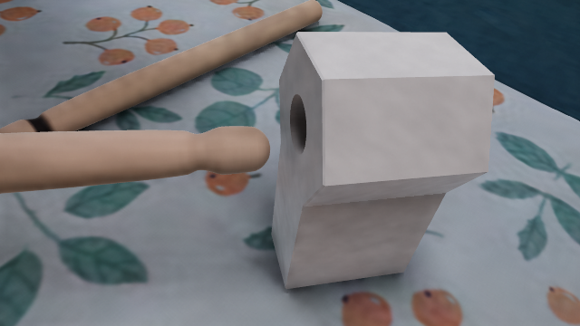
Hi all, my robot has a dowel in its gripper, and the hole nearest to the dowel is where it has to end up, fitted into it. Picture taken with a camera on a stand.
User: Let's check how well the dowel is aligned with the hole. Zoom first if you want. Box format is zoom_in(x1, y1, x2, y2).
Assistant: zoom_in(100, 0, 340, 240)
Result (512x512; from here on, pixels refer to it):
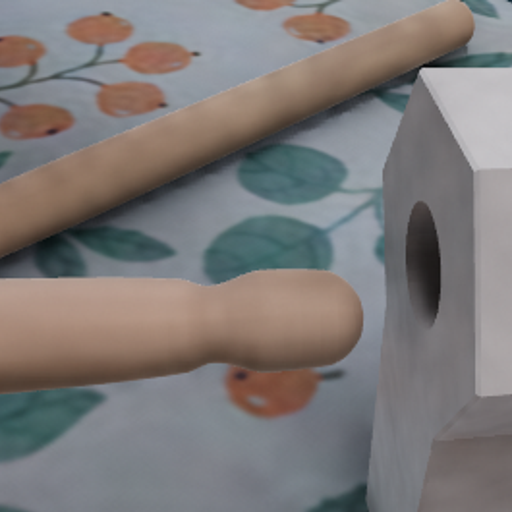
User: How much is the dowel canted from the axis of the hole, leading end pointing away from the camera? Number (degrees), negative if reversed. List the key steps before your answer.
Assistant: If it were straight, the dowel would be seen about 78° from end-on
It's seen about 77° from end-on
Its tail end leans 78 - 77 = 1° nearer to the camera, so its leading end points further from the camera
Answer: 1
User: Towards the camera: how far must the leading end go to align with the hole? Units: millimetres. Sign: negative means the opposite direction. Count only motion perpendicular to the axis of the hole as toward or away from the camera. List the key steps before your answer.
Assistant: Leading end at [363, 315], hole at [422, 266]
Gap along the axis ≈ 7.7 mm
Pushed straight in, it lands at [412, 312]
Its miss has a component of 12.0 px further from the camera
Scale that way ≈ 1.74 px/mm
Offset = 12.0 / 1.74 = 6.9 mm
Answer: 6.9
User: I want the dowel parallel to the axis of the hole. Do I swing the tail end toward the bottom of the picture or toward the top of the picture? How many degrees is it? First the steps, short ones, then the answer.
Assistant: Leading end at [363, 315]
30 mm back along its center line: [160, 327]
If it were straight, that would be at [160, 328]
The difference has a component of 1.3 px toward the top of the picture
At about 6.97 px/mm, that's 1.3 / 6.97 = 0.2 mm
Its tail end leans asin(0.2 / 30) = 0° that way
Answer: 0 degrees
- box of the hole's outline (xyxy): [405, 200, 440, 330]
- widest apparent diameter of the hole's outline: 130 px
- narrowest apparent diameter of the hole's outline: 35 px
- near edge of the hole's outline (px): [440, 263]
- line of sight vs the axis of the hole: 75 degrees
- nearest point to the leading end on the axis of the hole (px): [370, 268]
